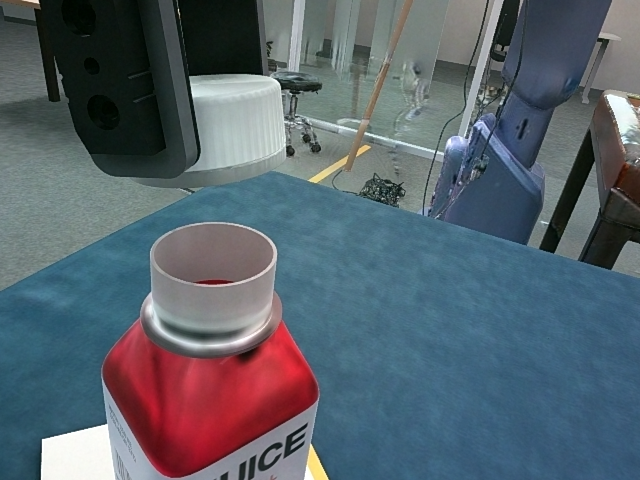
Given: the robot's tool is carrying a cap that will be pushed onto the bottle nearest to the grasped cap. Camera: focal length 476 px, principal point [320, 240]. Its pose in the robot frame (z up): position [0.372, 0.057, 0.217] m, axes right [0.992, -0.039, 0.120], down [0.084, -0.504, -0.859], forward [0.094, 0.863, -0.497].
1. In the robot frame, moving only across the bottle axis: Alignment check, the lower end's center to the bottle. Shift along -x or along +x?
+x
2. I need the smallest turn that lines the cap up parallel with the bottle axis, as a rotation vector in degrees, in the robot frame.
[4, 9, 0]
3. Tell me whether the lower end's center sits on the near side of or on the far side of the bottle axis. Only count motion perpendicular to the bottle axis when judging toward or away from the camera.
Far side
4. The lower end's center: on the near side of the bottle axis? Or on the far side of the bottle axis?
Far side
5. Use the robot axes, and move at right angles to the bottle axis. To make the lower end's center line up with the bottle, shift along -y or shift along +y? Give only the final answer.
-y
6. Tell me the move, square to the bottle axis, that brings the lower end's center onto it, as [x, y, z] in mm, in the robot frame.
[2.8, -5.9, 0.0]
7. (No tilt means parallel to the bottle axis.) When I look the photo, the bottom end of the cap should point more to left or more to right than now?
left
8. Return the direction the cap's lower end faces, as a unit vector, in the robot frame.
[0.16, -0.07, -0.98]
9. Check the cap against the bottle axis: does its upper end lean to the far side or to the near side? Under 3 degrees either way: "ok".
Far side
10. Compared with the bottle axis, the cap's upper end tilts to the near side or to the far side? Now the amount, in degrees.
5 degrees to the far side
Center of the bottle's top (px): [215, 250]
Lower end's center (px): [208, 162]
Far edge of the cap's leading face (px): [210, 142]
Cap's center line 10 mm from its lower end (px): [203, 124]
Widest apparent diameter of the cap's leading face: 160 px
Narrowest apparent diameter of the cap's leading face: 44 px
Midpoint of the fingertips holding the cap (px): [196, 119]
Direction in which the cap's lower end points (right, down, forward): [0.05, 0.89, 0.45]
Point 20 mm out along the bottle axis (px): [216, 184]
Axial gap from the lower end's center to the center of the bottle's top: 23.7 mm
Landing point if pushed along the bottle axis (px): [208, 239]
